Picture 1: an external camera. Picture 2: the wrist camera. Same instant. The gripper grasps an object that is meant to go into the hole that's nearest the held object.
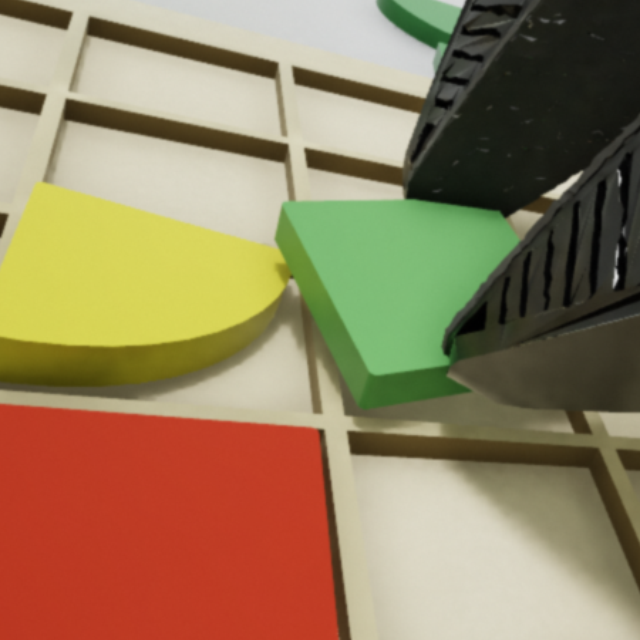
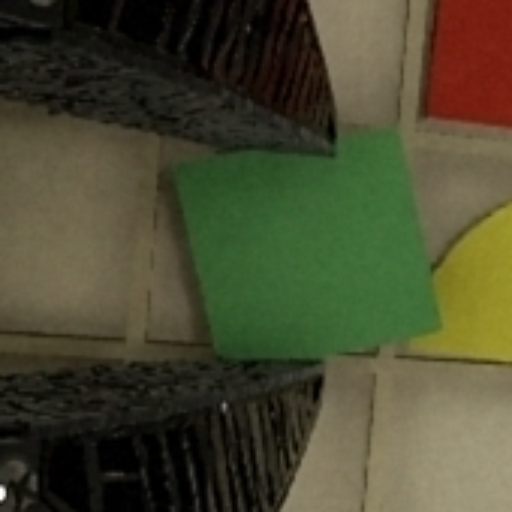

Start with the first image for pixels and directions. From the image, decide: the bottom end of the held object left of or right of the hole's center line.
Left
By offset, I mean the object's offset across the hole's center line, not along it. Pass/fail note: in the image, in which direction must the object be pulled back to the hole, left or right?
Right
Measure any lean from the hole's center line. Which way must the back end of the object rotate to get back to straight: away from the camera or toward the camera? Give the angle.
Away from the camera, 7°
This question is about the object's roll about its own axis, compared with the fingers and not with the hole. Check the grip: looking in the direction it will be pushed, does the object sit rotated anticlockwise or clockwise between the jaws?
It sits rotated anticlockwise between the jaws.
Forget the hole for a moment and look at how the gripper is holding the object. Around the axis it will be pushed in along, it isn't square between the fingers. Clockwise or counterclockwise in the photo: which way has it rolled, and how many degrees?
counterclockwise, 15 degrees
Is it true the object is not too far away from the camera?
Yes
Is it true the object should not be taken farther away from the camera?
No
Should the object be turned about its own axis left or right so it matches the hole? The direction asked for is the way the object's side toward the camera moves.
Left
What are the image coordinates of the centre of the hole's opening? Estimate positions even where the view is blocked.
(452, 345)
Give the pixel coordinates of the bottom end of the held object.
(428, 306)
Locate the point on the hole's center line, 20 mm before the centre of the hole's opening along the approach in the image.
(505, 198)
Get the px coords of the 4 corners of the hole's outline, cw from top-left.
(320, 260), (532, 292), (594, 435), (342, 416)
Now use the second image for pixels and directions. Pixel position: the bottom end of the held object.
(309, 250)
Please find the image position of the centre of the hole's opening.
(273, 242)
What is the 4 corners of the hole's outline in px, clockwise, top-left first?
(161, 117), (398, 144), (378, 358), (143, 344)
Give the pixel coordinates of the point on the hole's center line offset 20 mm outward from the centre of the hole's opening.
(274, 259)
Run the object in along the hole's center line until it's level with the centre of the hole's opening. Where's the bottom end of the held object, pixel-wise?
(308, 246)
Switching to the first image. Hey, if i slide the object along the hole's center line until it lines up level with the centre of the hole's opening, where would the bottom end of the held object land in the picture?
(416, 339)
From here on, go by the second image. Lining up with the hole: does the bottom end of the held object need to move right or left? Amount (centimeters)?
0.4 cm left
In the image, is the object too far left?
No
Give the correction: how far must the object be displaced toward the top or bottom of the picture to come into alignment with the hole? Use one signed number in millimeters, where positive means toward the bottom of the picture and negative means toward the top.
-1 mm
